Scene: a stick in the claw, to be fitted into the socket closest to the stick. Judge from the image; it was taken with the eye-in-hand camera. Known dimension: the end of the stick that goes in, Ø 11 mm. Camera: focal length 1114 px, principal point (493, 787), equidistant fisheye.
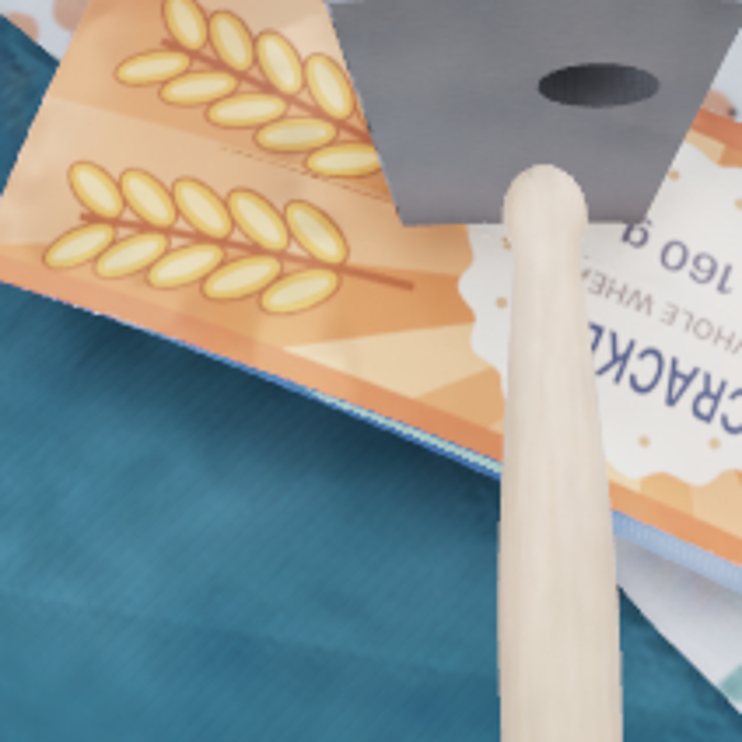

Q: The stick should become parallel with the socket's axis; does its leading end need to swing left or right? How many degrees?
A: Right, 1 deg

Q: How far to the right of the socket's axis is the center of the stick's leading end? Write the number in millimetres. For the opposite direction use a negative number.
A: -8

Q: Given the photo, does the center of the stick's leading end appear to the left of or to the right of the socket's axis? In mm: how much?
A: Left, 8 mm
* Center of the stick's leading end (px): (542, 167)
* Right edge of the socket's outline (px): (660, 86)
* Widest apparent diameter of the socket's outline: 123 px
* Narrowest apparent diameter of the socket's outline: 44 px
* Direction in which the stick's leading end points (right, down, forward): [-0.03, -0.98, -0.20]
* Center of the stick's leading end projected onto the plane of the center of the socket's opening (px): (540, 86)
